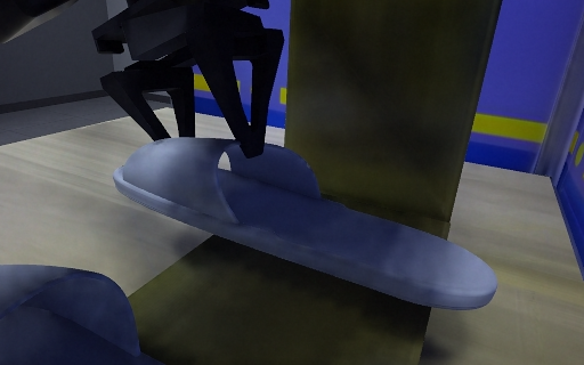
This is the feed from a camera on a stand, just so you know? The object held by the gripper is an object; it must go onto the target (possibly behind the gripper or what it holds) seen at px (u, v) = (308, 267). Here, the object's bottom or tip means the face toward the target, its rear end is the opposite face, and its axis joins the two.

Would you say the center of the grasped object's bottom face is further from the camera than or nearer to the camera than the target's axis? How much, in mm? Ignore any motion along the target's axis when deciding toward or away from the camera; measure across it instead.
20 mm further
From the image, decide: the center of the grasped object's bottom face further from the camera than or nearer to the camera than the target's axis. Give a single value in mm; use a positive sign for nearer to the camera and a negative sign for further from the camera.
-20
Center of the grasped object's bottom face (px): [279, 223]
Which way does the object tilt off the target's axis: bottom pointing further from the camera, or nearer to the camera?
Nearer
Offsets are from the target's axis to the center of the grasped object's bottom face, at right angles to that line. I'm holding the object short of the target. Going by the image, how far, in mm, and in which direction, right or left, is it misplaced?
21 mm, left
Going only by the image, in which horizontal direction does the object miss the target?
Leftward
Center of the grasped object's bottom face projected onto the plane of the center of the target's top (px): [278, 247]
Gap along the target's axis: 19 mm
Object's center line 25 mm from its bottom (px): [285, 187]
